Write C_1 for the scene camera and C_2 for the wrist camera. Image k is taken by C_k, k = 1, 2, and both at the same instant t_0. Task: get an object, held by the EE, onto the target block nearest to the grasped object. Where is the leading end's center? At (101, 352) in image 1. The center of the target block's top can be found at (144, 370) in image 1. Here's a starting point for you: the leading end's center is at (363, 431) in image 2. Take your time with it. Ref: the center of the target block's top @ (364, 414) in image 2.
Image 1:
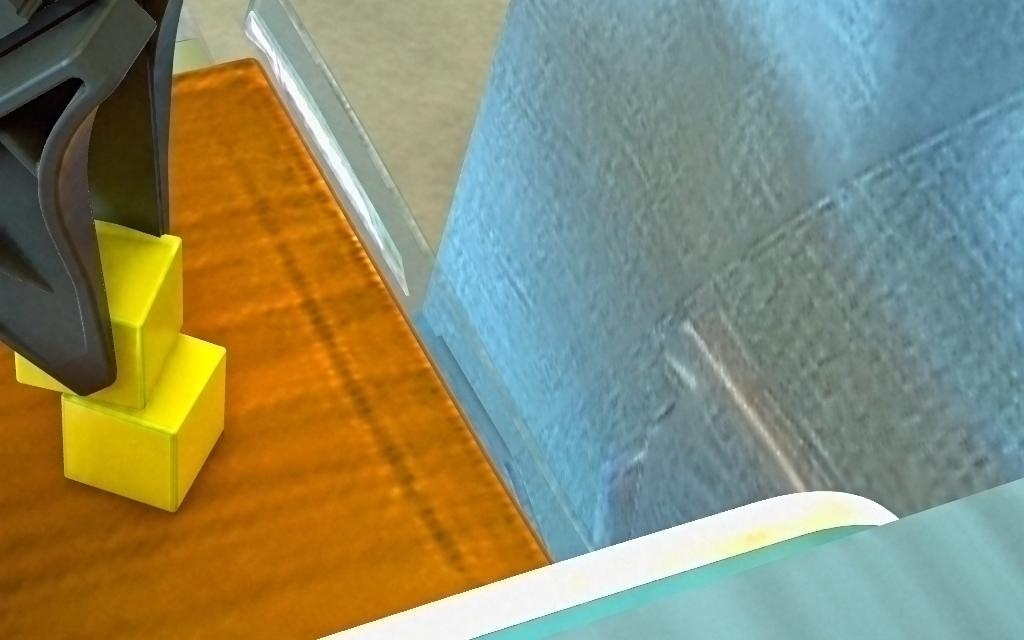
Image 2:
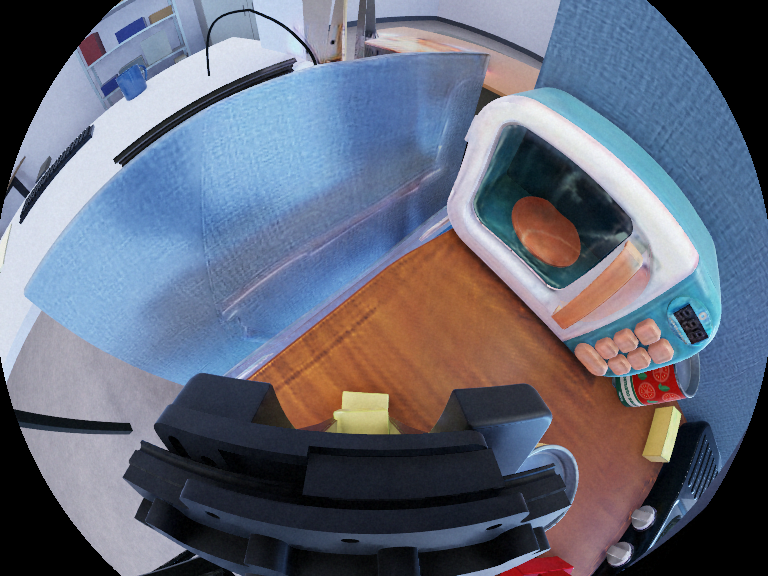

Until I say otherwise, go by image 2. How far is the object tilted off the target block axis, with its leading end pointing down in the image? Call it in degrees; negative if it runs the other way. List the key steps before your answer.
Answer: Leading end at (363, 431)
10 mm back along its center line: (363, 433)
If it were straight, that would be at (362, 433)
The difference has a component of 0.0 px down in the image
At about 1.6 px/mm, that's 0.0 / 1.6 = 0.0 mm
Its back end leans asin(0.0 / 10) = 0° that way
Answer: 0

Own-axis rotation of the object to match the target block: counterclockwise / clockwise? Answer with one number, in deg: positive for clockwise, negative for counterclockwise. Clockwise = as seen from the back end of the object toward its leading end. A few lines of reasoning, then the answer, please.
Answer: Across its leading end, its midline runs from (340, 432) to (386, 430)
Matched to the target block, that would run from (340, 430) to (386, 432)
So it's rolled about 7° counterclockwise
Answer: 7

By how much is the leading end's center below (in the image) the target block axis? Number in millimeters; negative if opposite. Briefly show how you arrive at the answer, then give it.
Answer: Leading end at (363, 431), target block at (364, 414)
Gap along the axis ≈ 1.0 mm
Pushed straight on, it lands at (363, 431)
Its miss has a component of 16.8 px down in the image
Scale that way ≈ 1.52 px/mm
Offset = 16.8 / 1.52 = 11.1 mm
Answer: 11.1
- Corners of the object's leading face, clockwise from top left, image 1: (58, 294), (184, 322), (146, 413), (15, 383)
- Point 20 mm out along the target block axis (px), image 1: (143, 311)
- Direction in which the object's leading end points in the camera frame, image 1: [-0.09, 0.67, 0.74]
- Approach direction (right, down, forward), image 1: [-0.10, 0.69, 0.72]
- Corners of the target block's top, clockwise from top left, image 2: (342, 390), (388, 393), (387, 437), (339, 434)
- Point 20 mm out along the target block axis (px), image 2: (363, 416)
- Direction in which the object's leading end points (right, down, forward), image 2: [-0.07, 0.39, 0.92]
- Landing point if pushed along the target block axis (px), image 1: (101, 355)
